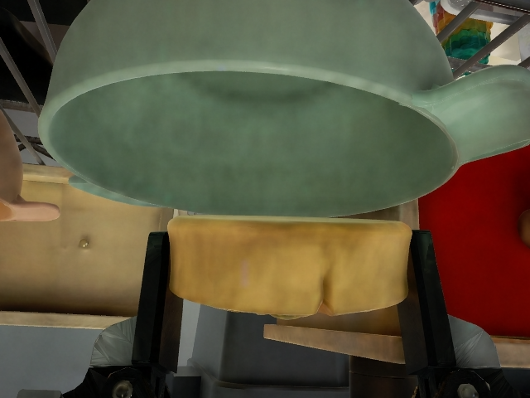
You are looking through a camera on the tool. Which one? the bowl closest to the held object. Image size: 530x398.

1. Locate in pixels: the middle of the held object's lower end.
[288, 218]

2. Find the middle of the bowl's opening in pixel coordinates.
[250, 173]

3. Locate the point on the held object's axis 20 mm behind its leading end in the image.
[286, 282]

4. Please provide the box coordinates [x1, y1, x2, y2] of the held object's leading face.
[170, 214, 409, 222]

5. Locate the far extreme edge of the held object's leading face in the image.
[283, 216]

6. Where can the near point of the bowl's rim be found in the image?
[241, 70]

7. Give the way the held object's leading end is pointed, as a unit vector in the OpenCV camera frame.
[0.03, -1.00, 0.02]

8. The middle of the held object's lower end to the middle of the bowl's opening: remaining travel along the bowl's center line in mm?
12 mm

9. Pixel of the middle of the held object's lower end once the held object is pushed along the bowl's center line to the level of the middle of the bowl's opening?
[289, 180]

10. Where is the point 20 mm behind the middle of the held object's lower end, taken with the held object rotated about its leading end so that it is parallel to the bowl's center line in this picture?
[286, 282]

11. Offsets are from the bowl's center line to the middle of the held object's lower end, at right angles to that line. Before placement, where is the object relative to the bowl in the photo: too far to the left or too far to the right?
It's too far to the right.

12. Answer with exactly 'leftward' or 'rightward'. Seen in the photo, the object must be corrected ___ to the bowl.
leftward

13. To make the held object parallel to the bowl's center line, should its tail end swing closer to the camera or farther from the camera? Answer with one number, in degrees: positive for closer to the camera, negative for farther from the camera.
14

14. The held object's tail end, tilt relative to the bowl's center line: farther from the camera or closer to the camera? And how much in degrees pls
14 deg farther

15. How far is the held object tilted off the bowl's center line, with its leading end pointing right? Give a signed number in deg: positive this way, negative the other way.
-1

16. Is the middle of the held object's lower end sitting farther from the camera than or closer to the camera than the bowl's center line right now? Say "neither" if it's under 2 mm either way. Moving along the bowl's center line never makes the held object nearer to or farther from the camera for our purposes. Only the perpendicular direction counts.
farther
